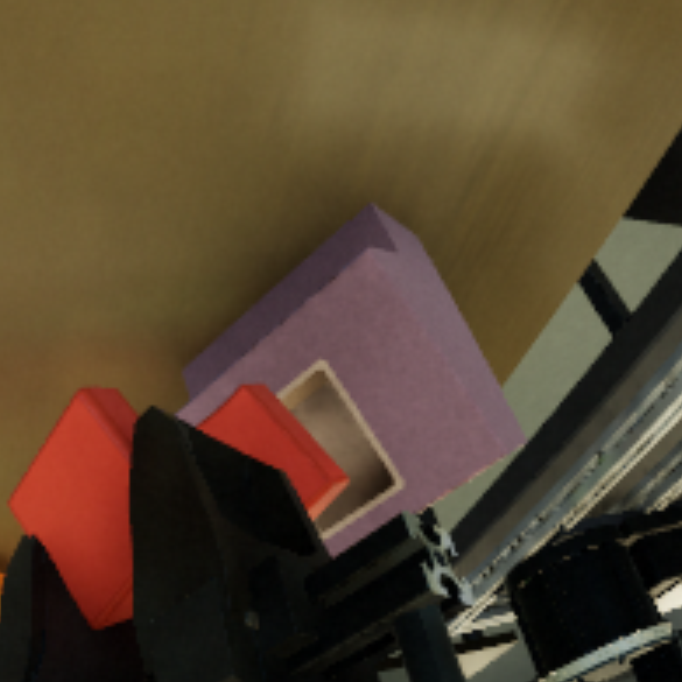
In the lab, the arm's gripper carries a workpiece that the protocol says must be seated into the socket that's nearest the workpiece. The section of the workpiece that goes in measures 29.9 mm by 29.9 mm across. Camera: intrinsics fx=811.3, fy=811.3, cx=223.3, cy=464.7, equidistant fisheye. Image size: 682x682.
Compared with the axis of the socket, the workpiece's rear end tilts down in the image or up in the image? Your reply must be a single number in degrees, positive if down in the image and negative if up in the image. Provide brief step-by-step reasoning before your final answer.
Leading end at (268, 475)
50 mm back along its center line: (115, 507)
If it were straight, that would be at (122, 523)
The difference has a component of 16.8 px up in the image
At about 5.78 px/mm, that's 16.8 / 5.78 = 2.9 mm
Its rear end leans asin(2.9 / 50) = 3° that way, so its leading end points down in the image
So: -3
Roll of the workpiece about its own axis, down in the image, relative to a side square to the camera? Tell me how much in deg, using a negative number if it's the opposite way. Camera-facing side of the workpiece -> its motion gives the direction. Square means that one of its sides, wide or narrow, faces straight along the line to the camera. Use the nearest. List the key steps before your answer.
Across its leading end, its midline runs from (227, 428) to (310, 525)
Square to the camera, that would run from (254, 410) to (282, 541)
So it's rolled about 33° up in the image
So: -33
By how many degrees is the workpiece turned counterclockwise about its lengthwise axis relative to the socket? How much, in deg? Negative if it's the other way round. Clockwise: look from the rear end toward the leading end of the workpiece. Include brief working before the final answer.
Across its leading end, its midline runs from (227, 428) to (310, 525)
Matched to the socket, that would run from (235, 419) to (301, 533)
So it's rolled about 12° counterclockwise
So: 12
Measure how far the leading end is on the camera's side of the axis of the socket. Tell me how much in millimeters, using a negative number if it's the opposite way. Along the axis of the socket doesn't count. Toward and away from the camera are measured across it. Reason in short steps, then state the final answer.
Leading end at (268, 475), socket at (309, 460)
Gap along the axis ≈ 26.8 mm
Pushed straight in, it lands at (321, 457)
Its miss has a component of 13.0 px closer to the camera
Scale that way ≈ 3.49 px/mm
Offset = 13.0 / 3.49 = 3.7 mm
So: 3.7
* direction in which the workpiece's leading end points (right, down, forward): [0.57, -0.10, 0.81]
